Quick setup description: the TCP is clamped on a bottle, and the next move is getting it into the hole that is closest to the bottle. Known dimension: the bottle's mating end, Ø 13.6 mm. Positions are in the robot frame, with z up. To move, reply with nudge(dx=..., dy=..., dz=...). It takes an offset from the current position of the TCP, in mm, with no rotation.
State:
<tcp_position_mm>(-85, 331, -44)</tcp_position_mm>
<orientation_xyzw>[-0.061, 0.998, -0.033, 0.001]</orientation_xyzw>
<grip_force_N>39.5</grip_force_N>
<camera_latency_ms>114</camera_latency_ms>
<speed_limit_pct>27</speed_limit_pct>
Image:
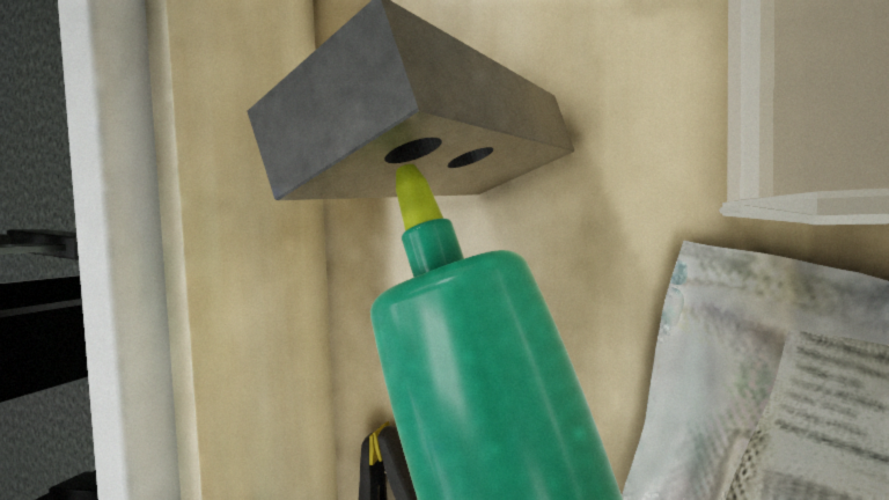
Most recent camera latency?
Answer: 114 ms
